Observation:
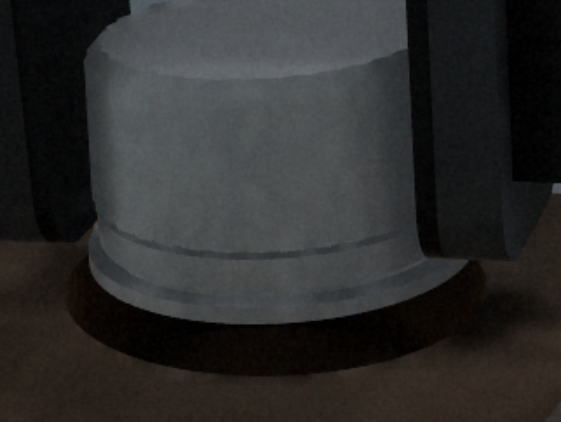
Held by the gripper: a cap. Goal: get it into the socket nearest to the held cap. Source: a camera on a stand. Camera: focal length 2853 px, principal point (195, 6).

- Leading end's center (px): (281, 247)
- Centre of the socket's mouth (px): (274, 284)
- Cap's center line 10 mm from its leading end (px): (272, 131)
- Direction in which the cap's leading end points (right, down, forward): [0.08, 0.96, 0.28]
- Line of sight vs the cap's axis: 68.5 degrees
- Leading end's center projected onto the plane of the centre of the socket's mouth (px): (282, 276)

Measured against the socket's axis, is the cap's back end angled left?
Yes

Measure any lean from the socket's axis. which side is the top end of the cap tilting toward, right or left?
left

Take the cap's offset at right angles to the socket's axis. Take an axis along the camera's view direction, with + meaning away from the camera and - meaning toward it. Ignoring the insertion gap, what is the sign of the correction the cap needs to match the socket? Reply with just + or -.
-

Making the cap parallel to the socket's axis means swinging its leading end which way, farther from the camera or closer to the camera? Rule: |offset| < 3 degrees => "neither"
neither
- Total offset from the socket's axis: 1.6 mm
